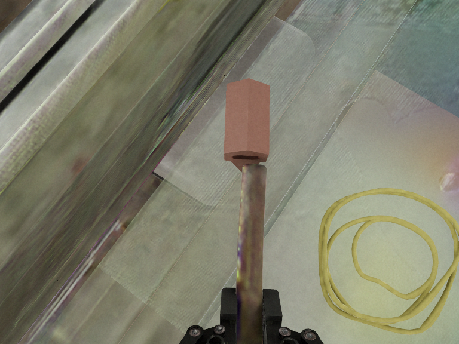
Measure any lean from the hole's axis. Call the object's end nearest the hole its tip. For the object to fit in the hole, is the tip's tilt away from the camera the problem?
No

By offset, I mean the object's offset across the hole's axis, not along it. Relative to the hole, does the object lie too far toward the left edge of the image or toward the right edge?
It lies too far toward the right edge.

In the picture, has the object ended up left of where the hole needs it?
No
